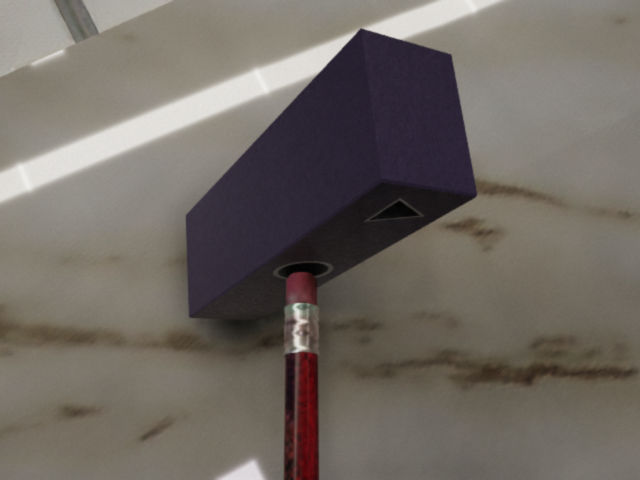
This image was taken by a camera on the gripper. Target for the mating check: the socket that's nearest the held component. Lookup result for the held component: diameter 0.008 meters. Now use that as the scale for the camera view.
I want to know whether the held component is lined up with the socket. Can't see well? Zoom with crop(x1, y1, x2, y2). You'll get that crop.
crop(200, 190, 430, 420)
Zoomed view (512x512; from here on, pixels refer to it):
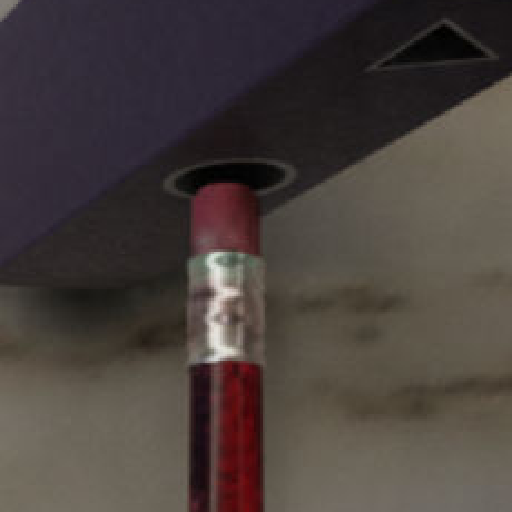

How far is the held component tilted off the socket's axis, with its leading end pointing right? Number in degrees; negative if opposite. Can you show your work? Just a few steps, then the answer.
Leading end at (226, 192)
30 mm back along its center line: (226, 476)
If it were straight, that would be at (252, 479)
The difference has a component of 25.7 px left
At about 10.1 px/mm, that's 25.7 / 10.1 = 2.5 mm
Its tail end leans asin(2.5 / 30) = 5° that way, so its leading end points right
So: 5

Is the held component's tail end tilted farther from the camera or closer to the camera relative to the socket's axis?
Closer

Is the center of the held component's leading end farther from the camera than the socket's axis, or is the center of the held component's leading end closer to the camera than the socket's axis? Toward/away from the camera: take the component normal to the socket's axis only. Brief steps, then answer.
Leading end at (226, 192), socket at (230, 179)
Gap along the axis ≈ 3.8 mm
Pushed straight in, it lands at (223, 157)
Its miss has a component of 22.4 px closer to the camera
Scale that way ≈ 2.75 px/mm
Offset = 22.4 / 2.75 = 8.1 mm
So: Closer

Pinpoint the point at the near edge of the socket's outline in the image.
(228, 162)

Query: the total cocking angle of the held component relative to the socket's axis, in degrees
7°
